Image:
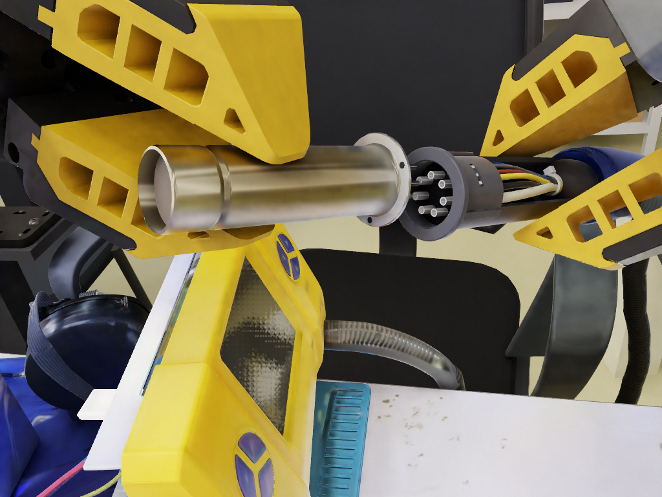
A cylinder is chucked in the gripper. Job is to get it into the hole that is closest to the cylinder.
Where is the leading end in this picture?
(404, 178)

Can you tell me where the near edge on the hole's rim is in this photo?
(452, 193)

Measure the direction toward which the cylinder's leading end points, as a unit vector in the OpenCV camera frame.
[0.77, -0.11, 0.63]

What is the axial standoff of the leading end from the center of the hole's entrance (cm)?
0.29 cm

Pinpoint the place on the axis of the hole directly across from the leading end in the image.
(419, 194)

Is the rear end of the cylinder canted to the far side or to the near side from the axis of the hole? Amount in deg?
Near side, 1 deg

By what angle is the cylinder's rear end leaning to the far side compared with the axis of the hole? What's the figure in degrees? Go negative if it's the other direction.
-1

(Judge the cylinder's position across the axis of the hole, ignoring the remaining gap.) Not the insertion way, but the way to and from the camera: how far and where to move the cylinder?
6.2 mm closer to the camera

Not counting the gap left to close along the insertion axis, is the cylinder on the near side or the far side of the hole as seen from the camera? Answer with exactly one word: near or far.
far
